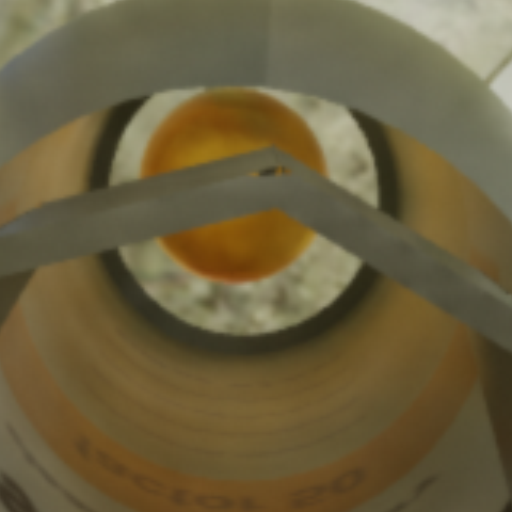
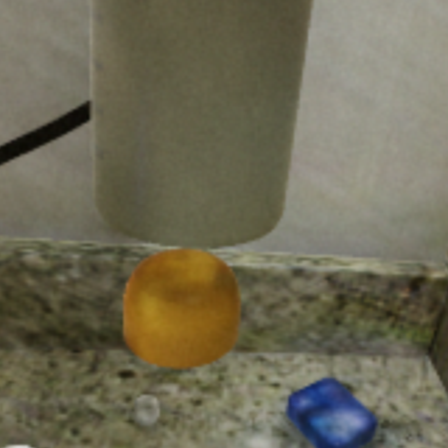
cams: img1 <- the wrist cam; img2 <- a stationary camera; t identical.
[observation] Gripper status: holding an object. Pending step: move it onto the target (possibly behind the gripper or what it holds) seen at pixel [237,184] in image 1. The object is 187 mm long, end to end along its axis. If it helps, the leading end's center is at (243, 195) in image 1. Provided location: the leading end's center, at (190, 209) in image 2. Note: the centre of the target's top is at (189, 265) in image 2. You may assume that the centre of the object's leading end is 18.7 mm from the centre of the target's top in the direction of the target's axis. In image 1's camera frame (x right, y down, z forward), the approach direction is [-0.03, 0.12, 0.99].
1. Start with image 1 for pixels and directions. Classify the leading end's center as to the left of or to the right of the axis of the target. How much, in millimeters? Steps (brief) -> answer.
Leading end at (243, 195), target at (237, 184)
Gap along the axis ≈ 18.7 mm
Pushed straight on, it lands at (238, 188)
Its miss has a component of 0.3 px to the right
Scale that way ≈ 5.64 px/mm
Offset = 0.3 / 5.64 = 0.1 mm
Answer: 0.1 mm right
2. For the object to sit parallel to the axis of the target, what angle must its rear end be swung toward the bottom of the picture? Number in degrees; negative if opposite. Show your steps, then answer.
Leading end at (243, 195)
50 mm back along its center line: (241, 225)
If it were straight, that would be at (262, 223)
The difference has a component of 1.8 px toward the bottom of the picture
At about 7.85 px/mm, that's 1.8 / 7.85 = 0.2 mm
Its rear end leans asin(0.2 / 50) = 0° that way
Answer: 0
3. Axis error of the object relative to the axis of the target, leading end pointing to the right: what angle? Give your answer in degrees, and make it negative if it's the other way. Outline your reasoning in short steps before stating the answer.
Leading end at (243, 195)
50 mm back along its center line: (241, 225)
If it were straight, that would be at (262, 223)
The difference has a component of 21.0 px to the left
At about 7.69 px/mm, that's 21.0 / 7.69 = 2.7 mm
Its rear end leans asin(2.7 / 50) = 3° that way, so its leading end points to the right
Answer: +3
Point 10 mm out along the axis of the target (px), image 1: (240, 188)
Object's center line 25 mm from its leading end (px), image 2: (196, 123)
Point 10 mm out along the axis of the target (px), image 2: (191, 236)
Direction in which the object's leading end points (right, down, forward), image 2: [-0.12, 0.90, 0.42]
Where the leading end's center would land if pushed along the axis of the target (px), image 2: (187, 265)
